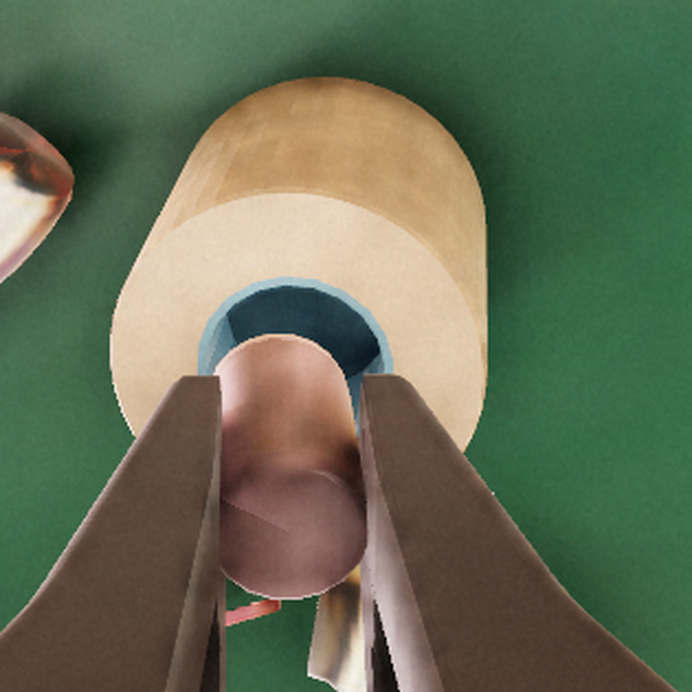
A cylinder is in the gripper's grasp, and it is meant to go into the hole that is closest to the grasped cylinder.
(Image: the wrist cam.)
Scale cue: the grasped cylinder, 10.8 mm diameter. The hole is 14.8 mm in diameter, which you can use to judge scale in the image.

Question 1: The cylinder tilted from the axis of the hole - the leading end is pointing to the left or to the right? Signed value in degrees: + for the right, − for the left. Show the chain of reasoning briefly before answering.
Leading end at (277, 393)
10 mm back along its center line: (283, 461)
If it were straight, that would be at (260, 459)
The difference has a component of 22.5 px to the right
At about 14.21 px/mm, that's 22.5 / 14.21 = 1.6 mm
Its rear end leans asin(1.6 / 10) = 9° that way, so its leading end points to the left
Answer: -9
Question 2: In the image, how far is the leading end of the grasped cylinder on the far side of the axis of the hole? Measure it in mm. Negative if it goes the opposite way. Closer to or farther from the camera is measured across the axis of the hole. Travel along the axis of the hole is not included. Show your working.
Leading end at (277, 393), hole at (294, 368)
Gap along the axis ≈ 10.5 mm
Pushed straight in, it lands at (292, 333)
Its miss has a component of 33.2 px nearer to the camera
Scale that way ≈ 10.96 px/mm
Offset = 33.2 / 10.96 = 3.0 mm
Answer: -3.0
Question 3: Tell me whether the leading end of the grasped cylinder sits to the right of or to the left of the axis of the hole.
Left
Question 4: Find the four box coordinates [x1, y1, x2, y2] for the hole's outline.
[207, 286, 383, 448]
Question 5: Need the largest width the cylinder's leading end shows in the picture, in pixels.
140
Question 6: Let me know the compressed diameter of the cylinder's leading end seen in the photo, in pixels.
126
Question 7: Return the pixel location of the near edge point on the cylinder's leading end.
(292, 329)
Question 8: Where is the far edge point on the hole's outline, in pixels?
(275, 446)
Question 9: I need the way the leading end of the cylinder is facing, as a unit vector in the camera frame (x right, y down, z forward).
[-0.03, -0.27, 0.96]
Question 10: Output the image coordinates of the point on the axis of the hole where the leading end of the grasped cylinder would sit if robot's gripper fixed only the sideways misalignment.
(279, 430)
